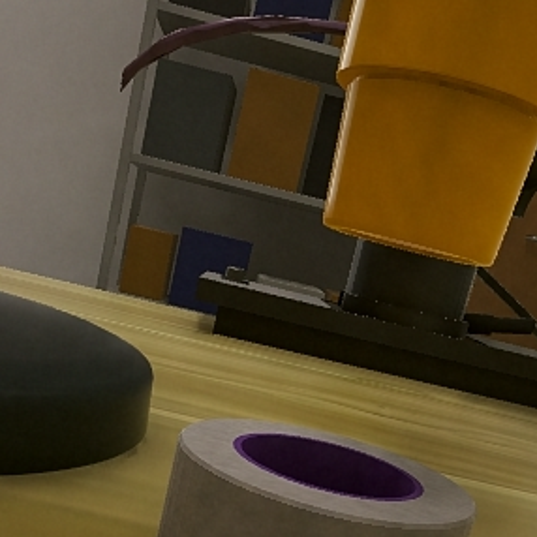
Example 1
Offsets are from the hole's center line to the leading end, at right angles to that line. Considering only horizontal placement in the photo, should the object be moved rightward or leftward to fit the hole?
It should be moved leftward.
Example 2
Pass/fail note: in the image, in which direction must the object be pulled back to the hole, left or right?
Left
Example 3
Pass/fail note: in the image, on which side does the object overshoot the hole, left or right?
Right
